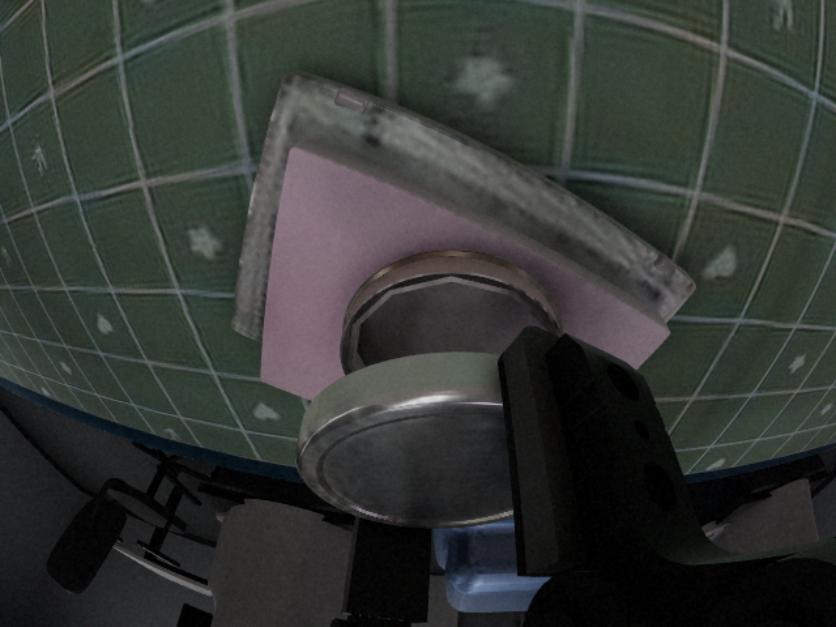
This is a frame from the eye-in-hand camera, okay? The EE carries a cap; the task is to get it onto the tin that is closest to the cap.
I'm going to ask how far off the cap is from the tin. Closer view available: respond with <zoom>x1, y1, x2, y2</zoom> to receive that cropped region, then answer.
<zoom>270, 100, 730, 560</zoom>
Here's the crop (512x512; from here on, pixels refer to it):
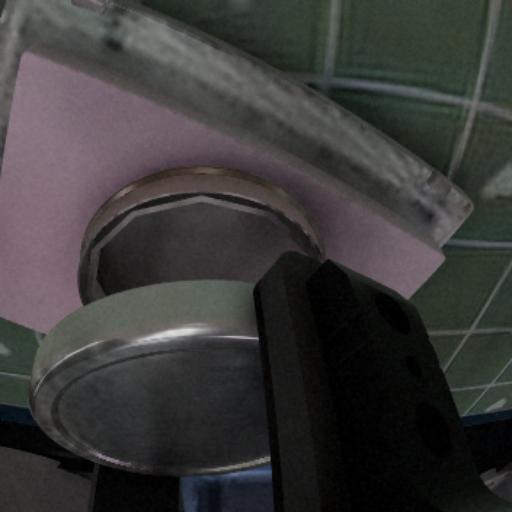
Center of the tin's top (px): (201, 299)
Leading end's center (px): (196, 389)
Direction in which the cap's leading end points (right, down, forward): [0.01, -0.64, 0.77]
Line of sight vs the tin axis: 46 deg
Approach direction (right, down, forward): [0.09, -0.61, 0.79]
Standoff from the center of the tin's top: 27 mm
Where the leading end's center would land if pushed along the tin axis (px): (200, 297)
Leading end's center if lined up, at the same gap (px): (197, 391)
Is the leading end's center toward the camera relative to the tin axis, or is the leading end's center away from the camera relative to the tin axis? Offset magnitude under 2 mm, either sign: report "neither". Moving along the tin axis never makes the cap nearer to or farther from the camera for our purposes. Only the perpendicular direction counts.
neither
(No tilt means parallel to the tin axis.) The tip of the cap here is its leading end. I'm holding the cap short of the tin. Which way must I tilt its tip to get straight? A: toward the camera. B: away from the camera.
B
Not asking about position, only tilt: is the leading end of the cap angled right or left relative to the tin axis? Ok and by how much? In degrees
Left, 5 deg
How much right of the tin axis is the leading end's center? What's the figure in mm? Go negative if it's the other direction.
0
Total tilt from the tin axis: 5 deg
